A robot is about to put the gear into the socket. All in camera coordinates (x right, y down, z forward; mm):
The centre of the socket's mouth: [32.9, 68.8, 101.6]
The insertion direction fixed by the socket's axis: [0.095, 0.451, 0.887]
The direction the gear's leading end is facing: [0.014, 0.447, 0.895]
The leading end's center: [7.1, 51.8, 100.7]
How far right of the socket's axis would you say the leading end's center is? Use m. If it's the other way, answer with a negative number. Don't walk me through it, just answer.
-0.0249

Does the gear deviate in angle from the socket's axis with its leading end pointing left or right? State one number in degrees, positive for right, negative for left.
-4.7

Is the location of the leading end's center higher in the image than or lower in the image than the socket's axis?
higher
